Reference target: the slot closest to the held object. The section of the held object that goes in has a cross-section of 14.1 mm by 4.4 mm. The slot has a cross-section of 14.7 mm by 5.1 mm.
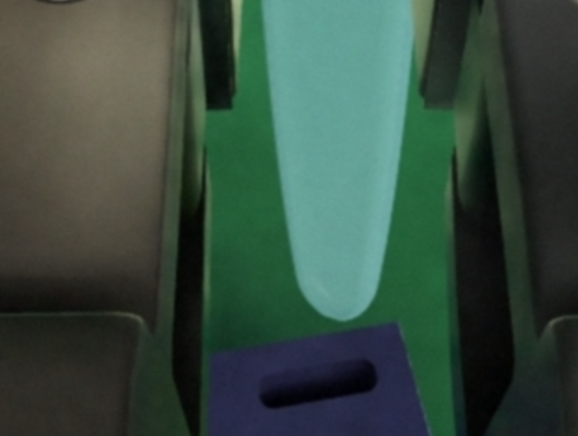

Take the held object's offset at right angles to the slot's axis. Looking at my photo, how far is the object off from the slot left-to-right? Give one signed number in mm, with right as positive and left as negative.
+2.3 mm

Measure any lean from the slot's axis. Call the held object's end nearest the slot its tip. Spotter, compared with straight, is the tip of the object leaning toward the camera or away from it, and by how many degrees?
Toward the camera, 11°

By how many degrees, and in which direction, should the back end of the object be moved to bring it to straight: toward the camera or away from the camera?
11°, toward the camera

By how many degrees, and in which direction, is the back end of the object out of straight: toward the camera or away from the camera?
11°, away from the camera

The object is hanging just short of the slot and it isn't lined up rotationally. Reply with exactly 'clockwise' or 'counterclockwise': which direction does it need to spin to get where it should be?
counterclockwise
